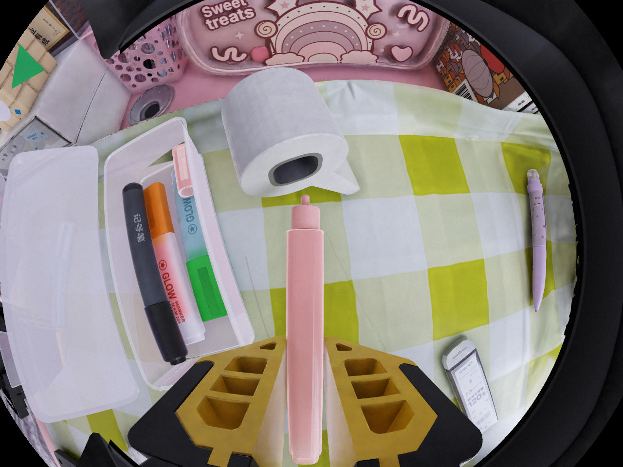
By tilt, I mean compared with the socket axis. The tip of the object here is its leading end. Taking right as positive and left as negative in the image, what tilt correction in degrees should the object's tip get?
-20.4°

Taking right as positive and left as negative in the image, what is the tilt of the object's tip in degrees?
20.4°

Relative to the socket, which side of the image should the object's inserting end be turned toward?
Left

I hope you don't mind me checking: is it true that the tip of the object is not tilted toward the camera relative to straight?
Yes

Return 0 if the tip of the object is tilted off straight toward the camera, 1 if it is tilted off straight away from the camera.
1

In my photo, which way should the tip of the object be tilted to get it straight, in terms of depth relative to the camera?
Toward the camera
